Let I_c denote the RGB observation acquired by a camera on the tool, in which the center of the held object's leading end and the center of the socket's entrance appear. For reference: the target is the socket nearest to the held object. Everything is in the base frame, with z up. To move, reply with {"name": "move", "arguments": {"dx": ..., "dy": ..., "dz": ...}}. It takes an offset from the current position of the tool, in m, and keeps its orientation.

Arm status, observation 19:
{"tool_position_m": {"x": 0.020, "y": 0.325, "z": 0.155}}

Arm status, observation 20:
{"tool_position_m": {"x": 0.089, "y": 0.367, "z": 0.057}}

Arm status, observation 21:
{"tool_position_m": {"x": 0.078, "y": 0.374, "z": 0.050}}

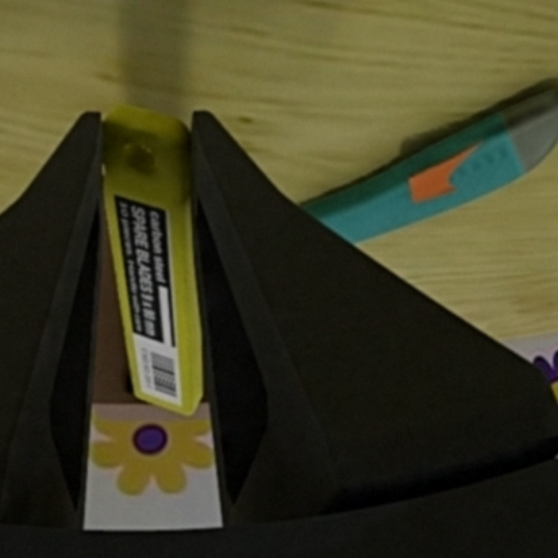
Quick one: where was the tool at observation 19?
{"x": 0.020, "y": 0.325, "z": 0.155}
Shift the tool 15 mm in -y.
{"name": "move", "arguments": {"dx": 0.000, "dy": -0.015, "dz": 0.000}}
